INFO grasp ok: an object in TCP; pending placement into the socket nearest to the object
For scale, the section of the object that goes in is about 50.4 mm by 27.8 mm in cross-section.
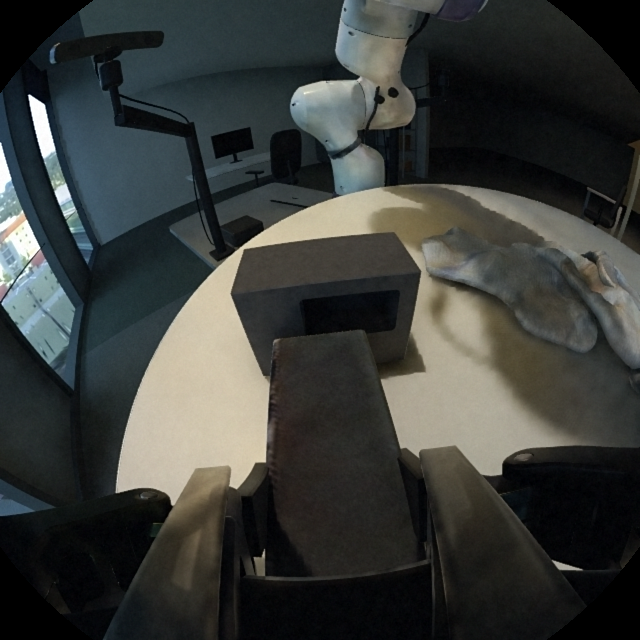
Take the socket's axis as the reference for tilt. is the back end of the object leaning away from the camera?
no
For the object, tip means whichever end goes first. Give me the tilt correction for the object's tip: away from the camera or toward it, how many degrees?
Toward the camera, 6°
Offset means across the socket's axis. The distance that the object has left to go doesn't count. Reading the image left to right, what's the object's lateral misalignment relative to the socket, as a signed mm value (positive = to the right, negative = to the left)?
-20 mm
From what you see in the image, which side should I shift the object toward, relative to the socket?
The right
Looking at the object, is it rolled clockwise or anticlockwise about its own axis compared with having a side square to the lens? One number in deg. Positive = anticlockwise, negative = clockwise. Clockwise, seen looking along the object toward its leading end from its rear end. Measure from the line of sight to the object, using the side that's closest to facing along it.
1
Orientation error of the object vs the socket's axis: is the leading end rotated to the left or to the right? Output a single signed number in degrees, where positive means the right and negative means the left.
-1
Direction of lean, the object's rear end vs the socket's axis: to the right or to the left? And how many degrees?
1 degree right
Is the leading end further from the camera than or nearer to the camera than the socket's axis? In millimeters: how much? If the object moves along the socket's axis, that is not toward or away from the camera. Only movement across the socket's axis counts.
14 mm further
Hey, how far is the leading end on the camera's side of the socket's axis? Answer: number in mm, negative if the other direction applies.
-14
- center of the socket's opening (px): [351, 316]
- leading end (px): [321, 350]
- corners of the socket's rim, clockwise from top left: [298, 300], [400, 288], [394, 329], [306, 340]
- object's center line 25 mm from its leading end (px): [324, 384]
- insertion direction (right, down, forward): [-0.08, -0.68, 0.73]
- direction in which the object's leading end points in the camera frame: [-0.07, -0.59, 0.80]
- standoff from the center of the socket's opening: 9 mm
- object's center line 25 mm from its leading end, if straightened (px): [325, 387]
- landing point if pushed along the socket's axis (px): [319, 339]
